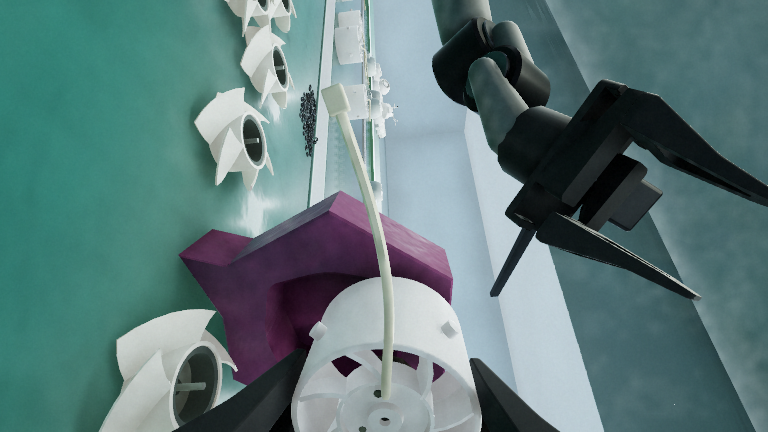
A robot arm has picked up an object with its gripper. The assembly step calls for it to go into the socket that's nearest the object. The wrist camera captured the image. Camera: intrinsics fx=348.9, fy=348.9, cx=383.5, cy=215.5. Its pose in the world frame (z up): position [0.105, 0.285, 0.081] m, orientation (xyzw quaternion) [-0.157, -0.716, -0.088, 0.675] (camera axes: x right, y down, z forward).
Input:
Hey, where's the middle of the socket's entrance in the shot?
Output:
(334, 334)
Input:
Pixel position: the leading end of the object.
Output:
(389, 340)
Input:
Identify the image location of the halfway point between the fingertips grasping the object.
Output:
(386, 369)
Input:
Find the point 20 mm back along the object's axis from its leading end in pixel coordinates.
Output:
(387, 383)
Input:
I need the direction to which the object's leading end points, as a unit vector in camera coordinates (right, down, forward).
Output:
[0.06, -0.31, 0.95]
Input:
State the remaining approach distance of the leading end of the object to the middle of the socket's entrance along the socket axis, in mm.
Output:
5.4 mm
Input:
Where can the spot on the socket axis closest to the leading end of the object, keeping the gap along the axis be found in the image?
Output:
(332, 344)
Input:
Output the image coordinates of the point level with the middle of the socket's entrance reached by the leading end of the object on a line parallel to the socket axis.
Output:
(390, 330)
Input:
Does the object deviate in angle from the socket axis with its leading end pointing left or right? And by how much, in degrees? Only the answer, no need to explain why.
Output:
1° right
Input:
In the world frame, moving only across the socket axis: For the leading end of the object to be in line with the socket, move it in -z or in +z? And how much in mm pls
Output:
20.8 mm -z
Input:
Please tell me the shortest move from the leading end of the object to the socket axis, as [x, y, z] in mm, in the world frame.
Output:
[0.0, 0.3, -20.8]
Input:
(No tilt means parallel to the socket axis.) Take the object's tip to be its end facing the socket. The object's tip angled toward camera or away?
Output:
away
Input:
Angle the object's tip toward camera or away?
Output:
toward
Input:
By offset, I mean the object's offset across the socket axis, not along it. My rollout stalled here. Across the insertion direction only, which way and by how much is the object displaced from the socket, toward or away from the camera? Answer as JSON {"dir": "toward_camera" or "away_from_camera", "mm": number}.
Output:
{"dir": "toward_camera", "mm": 5.4}
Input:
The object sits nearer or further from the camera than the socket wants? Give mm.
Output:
Nearer, 5.4 mm.
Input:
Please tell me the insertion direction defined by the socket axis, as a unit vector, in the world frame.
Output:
[-1.00, 0.00, 0.00]
